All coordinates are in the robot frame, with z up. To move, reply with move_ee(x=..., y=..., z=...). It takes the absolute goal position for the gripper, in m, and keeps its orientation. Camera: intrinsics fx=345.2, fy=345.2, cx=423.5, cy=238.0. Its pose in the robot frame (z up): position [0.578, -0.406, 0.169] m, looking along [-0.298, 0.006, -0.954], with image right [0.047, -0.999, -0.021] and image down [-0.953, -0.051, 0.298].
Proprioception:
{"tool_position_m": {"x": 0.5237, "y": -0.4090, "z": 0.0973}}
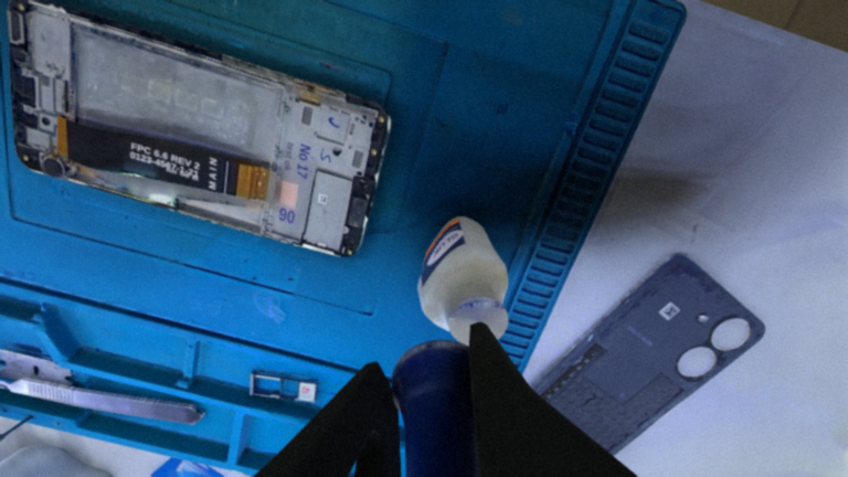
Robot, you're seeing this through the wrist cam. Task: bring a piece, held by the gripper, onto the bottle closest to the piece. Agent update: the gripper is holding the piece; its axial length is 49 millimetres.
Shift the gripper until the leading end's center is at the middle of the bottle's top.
move_ee(x=0.5268, y=-0.4207, z=0.0770)
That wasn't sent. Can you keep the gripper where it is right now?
move_ee(x=0.5237, y=-0.4090, z=0.0973)
